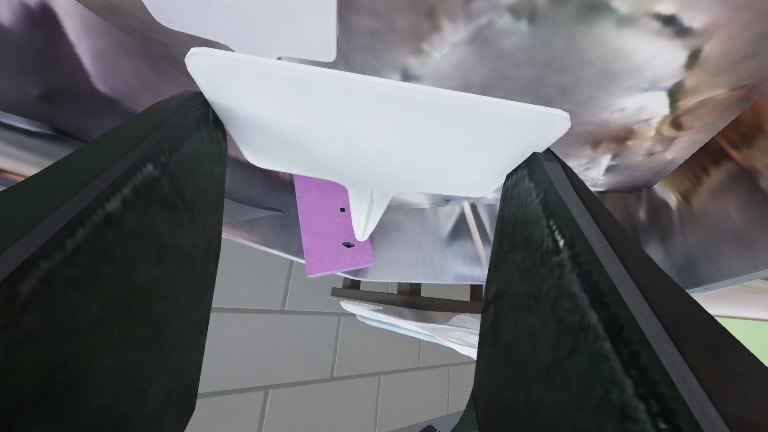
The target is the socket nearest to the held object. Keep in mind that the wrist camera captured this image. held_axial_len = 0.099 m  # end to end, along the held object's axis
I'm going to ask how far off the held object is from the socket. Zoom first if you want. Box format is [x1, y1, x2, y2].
[310, 200, 410, 300]
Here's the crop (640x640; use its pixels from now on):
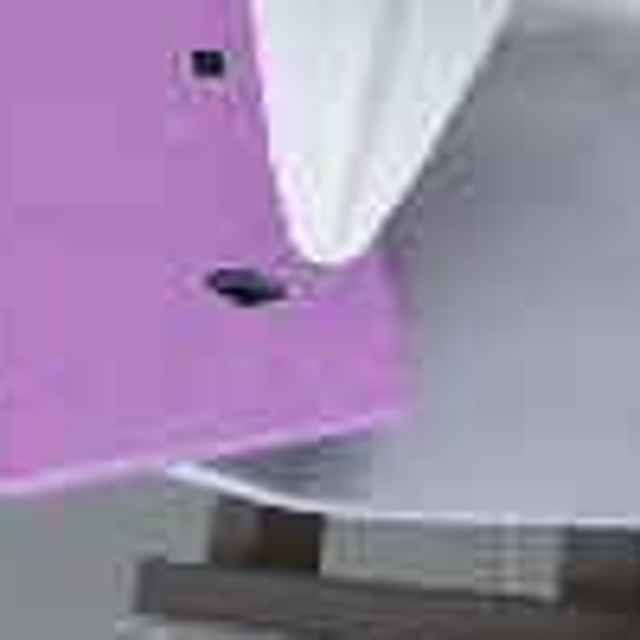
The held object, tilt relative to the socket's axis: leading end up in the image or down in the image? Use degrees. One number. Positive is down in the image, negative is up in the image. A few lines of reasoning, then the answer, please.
Leading end at (325, 256)
30 mm back along its center line: (349, 136)
If it were straight, that would be at (343, 172)
The difference has a component of 36.0 px up in the image
At about 16.08 px/mm, that's 36.0 / 16.08 = 2.2 mm
Its tail end leans asin(2.2 / 30) = 4° that way, so its leading end points down in the image
Answer: 4
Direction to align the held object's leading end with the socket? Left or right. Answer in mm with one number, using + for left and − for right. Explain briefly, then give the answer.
Leading end at (325, 256), socket at (247, 285)
Gap along the axis ≈ 23.3 mm
Pushed straight in, it lands at (315, 300)
Its miss has a component of 68.2 px right
Scale that way ≈ 11.21 px/mm
Offset = 68.2 / 11.21 = 6.1 mm
Answer: 6.1
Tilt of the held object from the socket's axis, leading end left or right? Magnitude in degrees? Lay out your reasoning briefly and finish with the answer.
Leading end at (325, 256)
30 mm back along its center line: (349, 136)
If it were straight, that would be at (343, 172)
The difference has a component of 5.2 px right
At about 16.53 px/mm, that's 5.2 / 16.53 = 0.3 mm
Its tail end leans asin(0.3 / 30) = 1° that way, so its leading end points left
Answer: left, 1°
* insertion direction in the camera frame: [-0.12, 0.26, 0.96]
